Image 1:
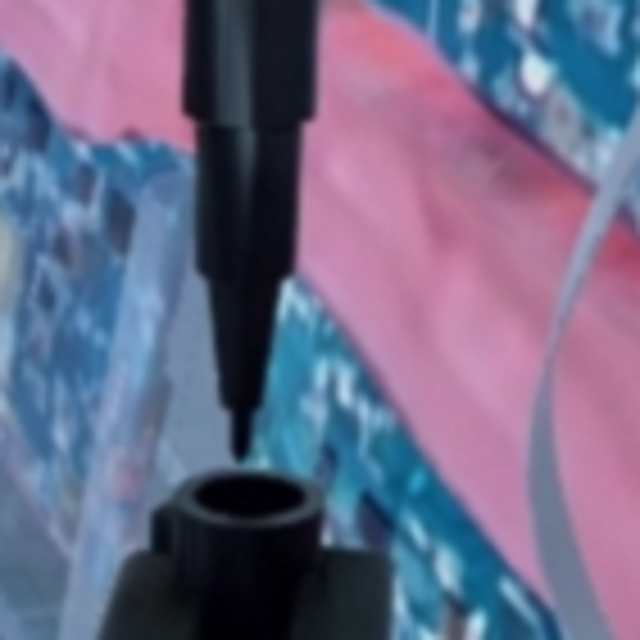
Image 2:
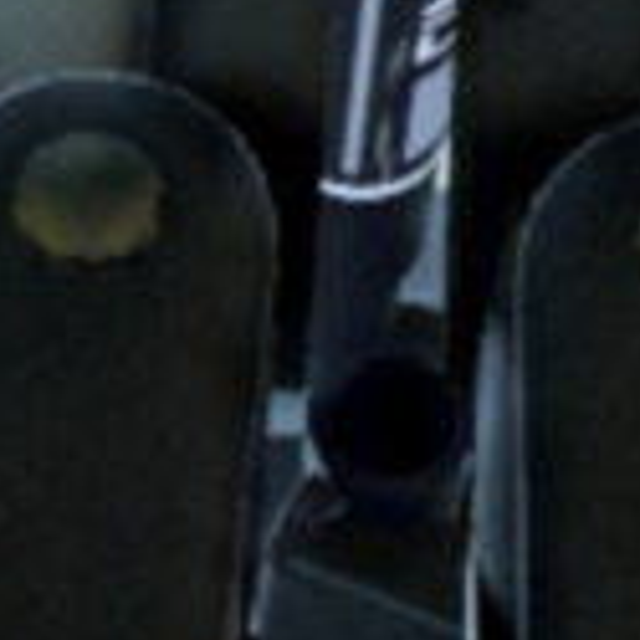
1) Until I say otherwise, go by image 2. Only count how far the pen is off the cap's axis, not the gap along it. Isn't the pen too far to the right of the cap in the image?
No
